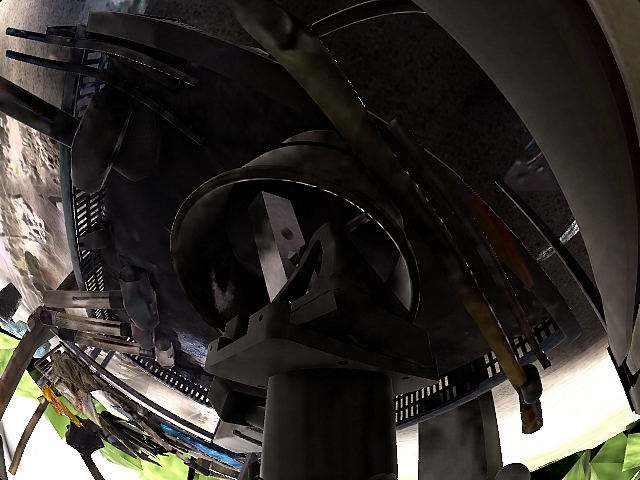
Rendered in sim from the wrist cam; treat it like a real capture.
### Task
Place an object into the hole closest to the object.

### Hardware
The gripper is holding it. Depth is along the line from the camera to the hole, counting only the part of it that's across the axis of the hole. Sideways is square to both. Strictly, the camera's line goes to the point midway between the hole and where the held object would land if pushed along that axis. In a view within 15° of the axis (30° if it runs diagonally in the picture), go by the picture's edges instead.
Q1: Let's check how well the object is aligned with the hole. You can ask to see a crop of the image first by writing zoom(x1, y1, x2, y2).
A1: zoom(280, 180, 380, 280)
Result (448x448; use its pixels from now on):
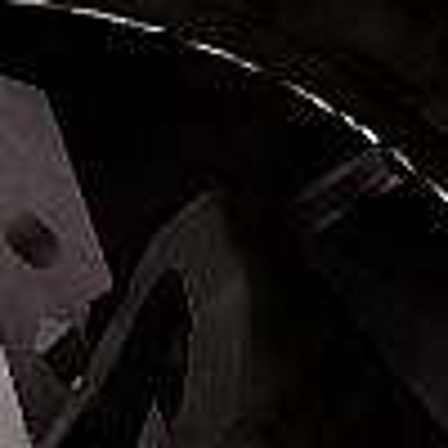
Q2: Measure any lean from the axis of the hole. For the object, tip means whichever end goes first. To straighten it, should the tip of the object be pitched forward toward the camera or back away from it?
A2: The tip should be pitched forward toward the camera.
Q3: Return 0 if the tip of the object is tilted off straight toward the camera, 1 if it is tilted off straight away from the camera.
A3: 1
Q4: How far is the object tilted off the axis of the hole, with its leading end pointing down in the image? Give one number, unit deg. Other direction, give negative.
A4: -7
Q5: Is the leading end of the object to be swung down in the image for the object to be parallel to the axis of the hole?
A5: yes
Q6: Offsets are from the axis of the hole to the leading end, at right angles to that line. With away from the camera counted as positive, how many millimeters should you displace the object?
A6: -6 mm
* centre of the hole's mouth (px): [69, 354]
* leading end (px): [111, 331]
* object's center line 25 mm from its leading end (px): [211, 270]
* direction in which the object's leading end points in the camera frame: [-0.63, 0.39, 0.67]
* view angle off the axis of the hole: 53 degrees
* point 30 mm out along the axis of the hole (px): [192, 245]
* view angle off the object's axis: 44 degrees
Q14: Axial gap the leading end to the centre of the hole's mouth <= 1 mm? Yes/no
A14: no
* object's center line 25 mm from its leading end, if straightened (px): [214, 242]
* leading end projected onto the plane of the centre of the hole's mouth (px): [93, 347]
